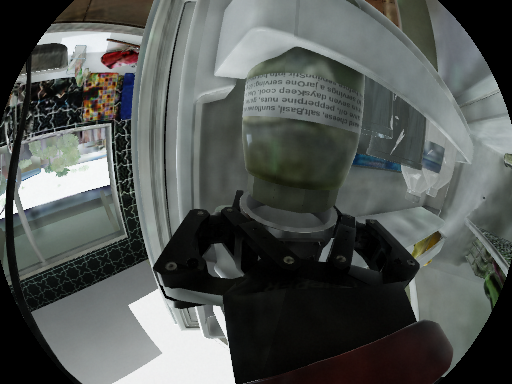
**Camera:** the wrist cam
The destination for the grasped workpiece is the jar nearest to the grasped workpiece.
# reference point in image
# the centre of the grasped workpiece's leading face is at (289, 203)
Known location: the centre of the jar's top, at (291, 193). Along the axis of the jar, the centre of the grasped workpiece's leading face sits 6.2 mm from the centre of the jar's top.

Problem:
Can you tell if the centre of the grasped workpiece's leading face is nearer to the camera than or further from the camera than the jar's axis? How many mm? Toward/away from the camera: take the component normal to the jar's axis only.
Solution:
Hard to tell from this view: probably between 14 mm nearer and 3 mm nearer. I'd look again from closer, or from another side.
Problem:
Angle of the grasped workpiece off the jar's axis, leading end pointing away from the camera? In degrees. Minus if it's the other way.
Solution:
-0.7
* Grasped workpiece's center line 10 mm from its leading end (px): (287, 215)
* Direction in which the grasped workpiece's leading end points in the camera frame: [0.10, -0.92, -0.37]
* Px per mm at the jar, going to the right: 1.3
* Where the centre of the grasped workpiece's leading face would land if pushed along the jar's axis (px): (291, 196)
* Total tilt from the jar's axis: 0.8 deg
